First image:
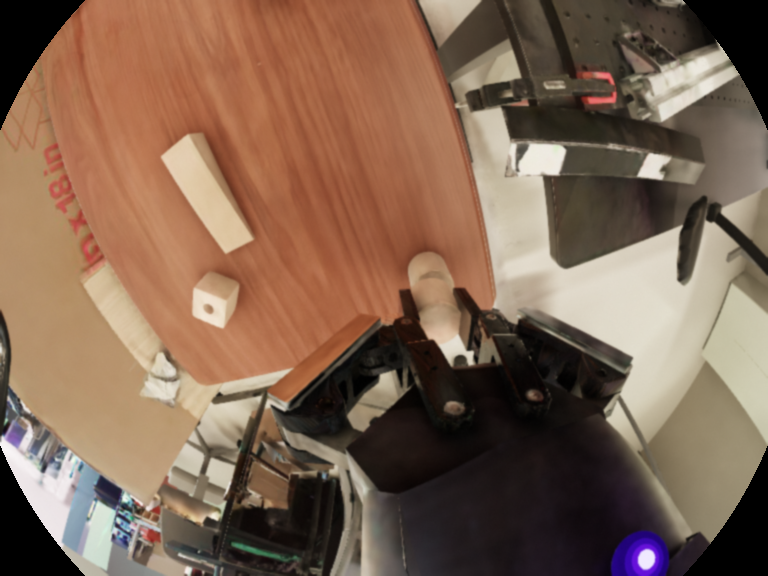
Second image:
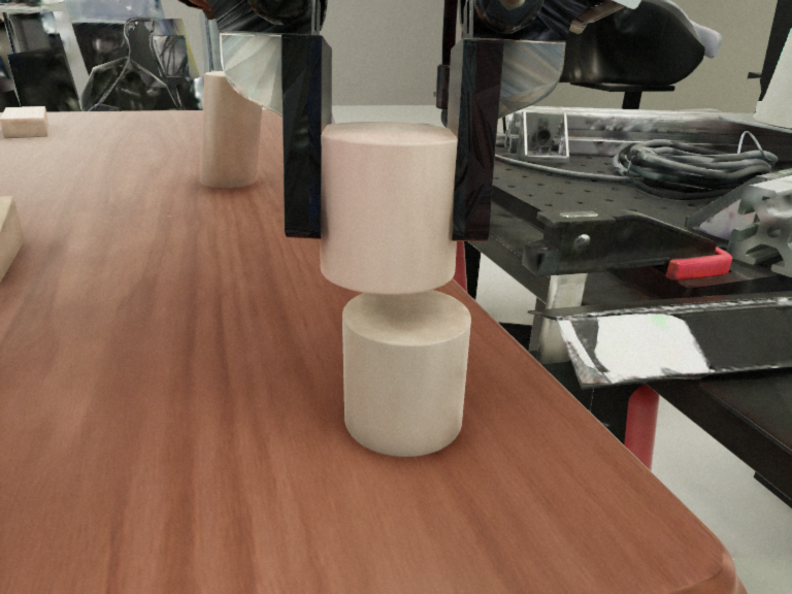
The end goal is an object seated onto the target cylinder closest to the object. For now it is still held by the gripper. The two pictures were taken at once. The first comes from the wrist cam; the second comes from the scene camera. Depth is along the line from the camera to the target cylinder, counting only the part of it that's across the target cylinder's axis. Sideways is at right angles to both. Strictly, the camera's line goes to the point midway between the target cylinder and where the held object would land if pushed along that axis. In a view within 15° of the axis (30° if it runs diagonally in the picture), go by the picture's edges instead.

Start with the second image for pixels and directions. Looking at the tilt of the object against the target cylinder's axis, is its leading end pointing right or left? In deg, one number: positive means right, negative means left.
0
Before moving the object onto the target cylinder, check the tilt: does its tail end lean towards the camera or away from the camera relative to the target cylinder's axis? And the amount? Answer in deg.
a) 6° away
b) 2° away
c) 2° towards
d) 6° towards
b
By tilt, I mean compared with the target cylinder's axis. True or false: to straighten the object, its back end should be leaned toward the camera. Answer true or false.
true
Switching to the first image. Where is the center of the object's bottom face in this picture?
(429, 298)
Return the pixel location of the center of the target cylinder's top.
(433, 289)
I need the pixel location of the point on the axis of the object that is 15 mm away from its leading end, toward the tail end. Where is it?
(433, 311)
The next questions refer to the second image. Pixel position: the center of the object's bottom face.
(387, 269)
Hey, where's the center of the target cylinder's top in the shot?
(406, 311)
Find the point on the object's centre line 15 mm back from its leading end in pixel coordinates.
(390, 201)
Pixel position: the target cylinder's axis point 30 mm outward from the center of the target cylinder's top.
(412, 179)
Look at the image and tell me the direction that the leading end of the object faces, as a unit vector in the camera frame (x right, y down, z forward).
[-0.03, 0.92, 0.40]
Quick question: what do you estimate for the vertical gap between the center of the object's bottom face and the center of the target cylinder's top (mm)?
10
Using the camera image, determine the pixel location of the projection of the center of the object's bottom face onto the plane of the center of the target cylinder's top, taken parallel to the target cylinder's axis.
(386, 310)
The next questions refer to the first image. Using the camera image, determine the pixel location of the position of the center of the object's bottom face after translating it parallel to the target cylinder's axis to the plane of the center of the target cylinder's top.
(426, 289)
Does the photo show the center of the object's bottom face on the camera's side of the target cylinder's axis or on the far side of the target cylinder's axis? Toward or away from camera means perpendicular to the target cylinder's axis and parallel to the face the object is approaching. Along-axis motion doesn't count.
camera's side
